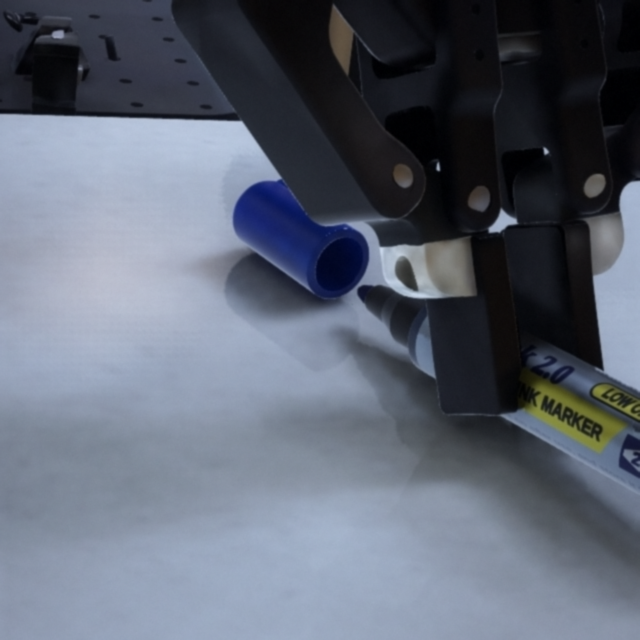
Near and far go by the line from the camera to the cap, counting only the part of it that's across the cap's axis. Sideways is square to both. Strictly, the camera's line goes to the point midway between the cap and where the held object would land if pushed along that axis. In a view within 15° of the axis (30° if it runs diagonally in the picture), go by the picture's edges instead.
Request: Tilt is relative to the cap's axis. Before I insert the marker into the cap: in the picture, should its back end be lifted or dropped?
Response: Dropped
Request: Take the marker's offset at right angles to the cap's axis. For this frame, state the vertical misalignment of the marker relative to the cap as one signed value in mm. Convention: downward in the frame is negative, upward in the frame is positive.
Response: -2.2 mm
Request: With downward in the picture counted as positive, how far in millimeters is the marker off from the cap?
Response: +2.2 mm
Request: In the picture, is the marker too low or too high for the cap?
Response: It's too low in the picture.
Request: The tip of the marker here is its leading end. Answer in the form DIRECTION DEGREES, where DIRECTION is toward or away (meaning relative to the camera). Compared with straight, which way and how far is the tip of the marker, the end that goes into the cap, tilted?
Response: away 3
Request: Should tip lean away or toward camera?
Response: toward
